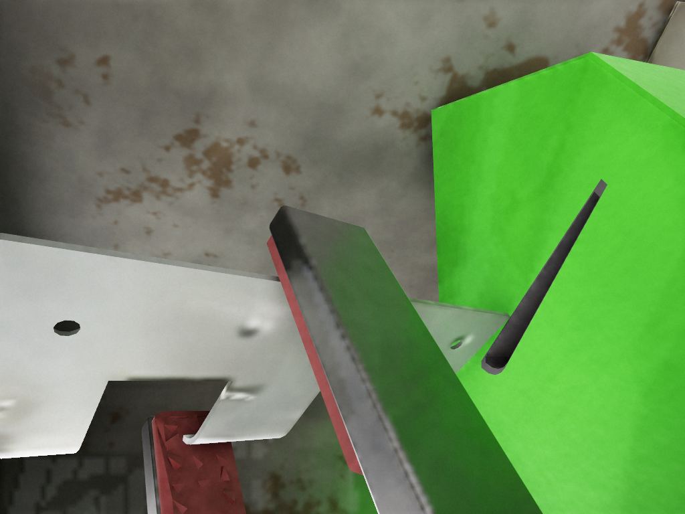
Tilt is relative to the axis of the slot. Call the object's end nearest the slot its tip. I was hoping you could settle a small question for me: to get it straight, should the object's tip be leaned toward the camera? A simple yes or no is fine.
Yes

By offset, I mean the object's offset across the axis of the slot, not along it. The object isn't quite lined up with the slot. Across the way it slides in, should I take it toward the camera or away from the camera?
toward

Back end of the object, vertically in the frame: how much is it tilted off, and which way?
2°, up

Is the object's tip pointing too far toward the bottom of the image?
Yes

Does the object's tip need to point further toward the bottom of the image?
No

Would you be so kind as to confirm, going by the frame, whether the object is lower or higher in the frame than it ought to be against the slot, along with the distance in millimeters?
Lower, 20 mm

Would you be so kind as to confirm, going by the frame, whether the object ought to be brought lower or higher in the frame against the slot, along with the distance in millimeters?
Higher, 20 mm
